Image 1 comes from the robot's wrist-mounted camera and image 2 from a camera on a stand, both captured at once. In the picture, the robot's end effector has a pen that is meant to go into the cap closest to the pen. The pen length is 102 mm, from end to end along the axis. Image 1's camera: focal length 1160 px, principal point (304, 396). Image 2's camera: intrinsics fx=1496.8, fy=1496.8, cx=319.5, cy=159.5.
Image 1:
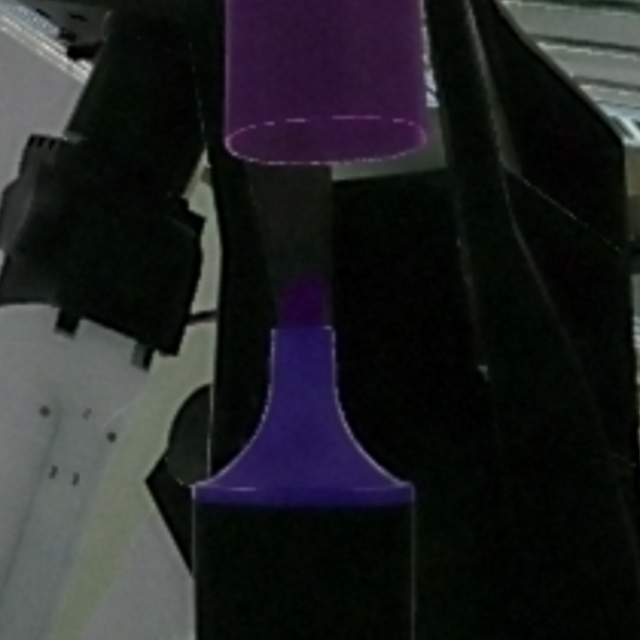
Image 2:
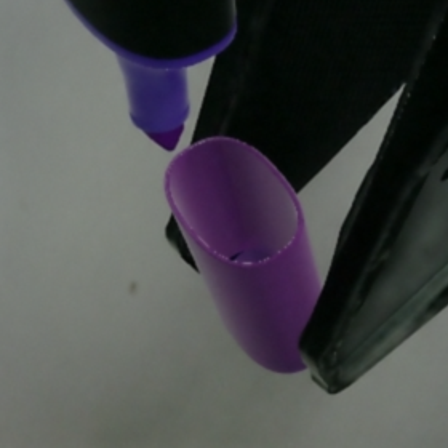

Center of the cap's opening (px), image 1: (326, 141)
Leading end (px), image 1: (303, 274)
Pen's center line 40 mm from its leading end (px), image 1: (304, 597)
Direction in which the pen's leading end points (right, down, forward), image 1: [0.00, -1.00, -0.01]
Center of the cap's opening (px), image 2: (231, 199)
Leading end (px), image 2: (164, 148)
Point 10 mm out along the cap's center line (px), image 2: (216, 155)
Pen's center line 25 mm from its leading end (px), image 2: (145, 5)
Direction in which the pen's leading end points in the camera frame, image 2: [0.02, 0.69, 0.72]
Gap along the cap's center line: 19.9 mm
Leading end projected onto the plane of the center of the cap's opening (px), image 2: (199, 235)
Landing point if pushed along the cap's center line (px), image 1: (301, 121)

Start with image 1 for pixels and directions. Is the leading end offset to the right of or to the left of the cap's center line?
Left

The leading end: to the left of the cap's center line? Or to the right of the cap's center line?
Left

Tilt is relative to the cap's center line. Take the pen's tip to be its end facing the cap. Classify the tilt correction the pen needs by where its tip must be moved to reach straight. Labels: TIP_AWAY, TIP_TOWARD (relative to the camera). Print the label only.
TIP_AWAY

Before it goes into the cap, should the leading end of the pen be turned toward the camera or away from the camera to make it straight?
away

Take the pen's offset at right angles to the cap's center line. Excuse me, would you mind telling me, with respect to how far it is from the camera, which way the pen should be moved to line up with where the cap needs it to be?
Farther from the camera

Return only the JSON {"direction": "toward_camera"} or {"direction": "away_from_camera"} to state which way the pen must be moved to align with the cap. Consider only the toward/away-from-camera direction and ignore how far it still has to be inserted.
{"direction": "away_from_camera"}
